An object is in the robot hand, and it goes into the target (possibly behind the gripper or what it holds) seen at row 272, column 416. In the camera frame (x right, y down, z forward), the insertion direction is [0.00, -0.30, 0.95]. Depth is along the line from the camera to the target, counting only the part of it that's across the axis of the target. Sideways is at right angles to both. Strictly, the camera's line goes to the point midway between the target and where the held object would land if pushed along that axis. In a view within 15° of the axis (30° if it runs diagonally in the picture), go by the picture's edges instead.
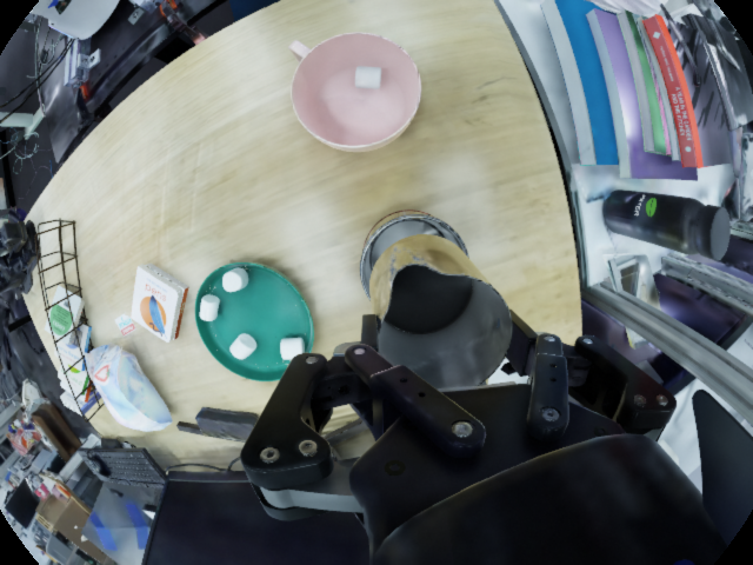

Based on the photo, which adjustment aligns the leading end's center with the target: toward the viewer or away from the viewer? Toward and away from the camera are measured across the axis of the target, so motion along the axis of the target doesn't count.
away

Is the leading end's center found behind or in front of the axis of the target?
in front

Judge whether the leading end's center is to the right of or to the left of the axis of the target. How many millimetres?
left, 0.6 mm

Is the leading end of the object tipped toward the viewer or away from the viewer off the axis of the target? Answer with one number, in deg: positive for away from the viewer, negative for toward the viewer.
0
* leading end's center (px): (422, 287)
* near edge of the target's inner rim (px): (393, 223)
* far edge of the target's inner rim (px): (437, 316)
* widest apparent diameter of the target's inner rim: 107 px
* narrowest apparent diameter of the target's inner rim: 102 px
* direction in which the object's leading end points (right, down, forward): [0.00, -0.30, 0.95]

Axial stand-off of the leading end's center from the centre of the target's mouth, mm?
Can't tell exactly at this size: roughly 67 to 98 mm. A closer look would settle it.
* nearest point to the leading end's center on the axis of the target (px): (429, 300)
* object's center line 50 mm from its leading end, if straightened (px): (434, 313)
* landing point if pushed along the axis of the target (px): (411, 261)
